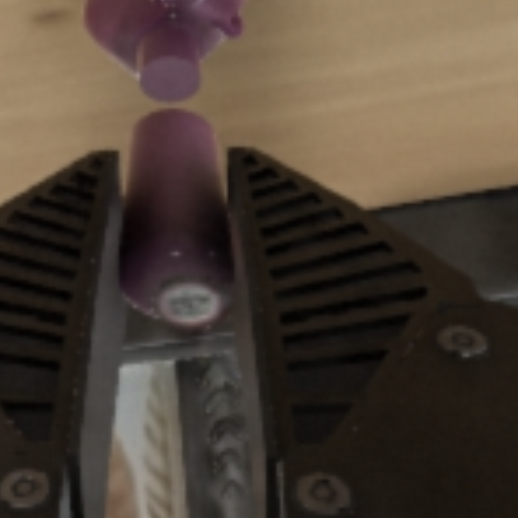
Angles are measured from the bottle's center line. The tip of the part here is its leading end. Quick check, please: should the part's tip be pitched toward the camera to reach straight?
Yes
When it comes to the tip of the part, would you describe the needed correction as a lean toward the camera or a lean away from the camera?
Toward
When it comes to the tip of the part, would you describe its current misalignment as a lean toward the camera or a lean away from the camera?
Away
